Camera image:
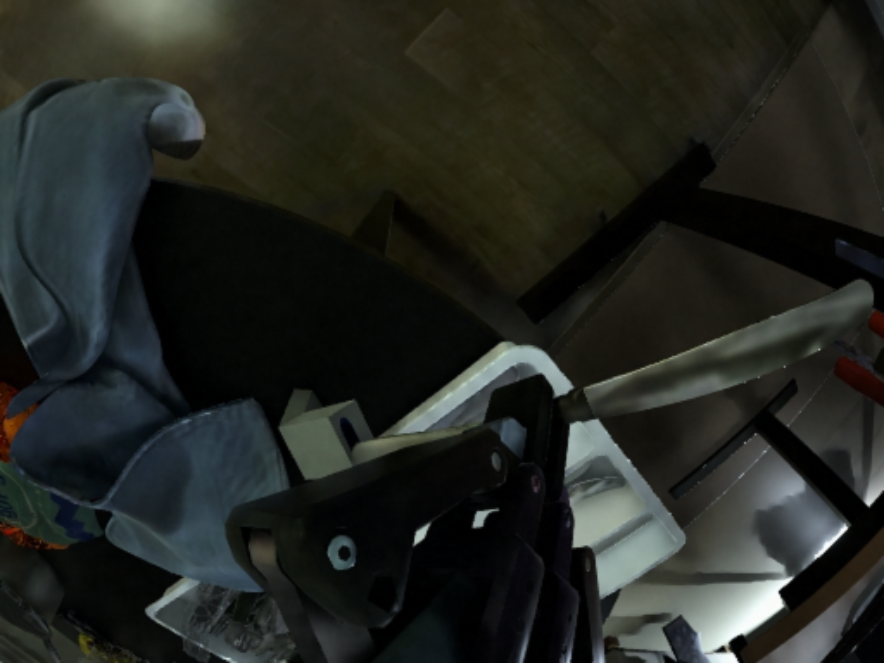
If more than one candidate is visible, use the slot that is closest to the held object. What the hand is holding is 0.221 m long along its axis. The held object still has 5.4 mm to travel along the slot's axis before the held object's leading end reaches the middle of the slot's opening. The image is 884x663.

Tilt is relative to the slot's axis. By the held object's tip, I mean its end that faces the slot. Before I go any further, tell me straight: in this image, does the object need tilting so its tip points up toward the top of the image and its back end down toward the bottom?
Yes
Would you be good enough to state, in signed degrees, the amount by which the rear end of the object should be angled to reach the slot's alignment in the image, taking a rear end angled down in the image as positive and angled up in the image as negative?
+4.1°
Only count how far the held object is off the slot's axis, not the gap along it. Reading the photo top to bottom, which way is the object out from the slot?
Toward the bottom
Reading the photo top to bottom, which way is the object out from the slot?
Toward the bottom
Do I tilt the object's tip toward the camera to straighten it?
No.
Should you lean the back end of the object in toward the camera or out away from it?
toward
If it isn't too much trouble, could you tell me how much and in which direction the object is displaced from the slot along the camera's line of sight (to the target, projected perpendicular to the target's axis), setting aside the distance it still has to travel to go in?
5 mm toward the camera
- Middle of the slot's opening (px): [353, 441]
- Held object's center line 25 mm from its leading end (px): [391, 456]
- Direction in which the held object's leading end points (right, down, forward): [-0.77, 0.34, 0.54]
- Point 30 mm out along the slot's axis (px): [394, 435]
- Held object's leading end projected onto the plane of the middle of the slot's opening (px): [349, 464]
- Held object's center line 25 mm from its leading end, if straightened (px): [390, 460]
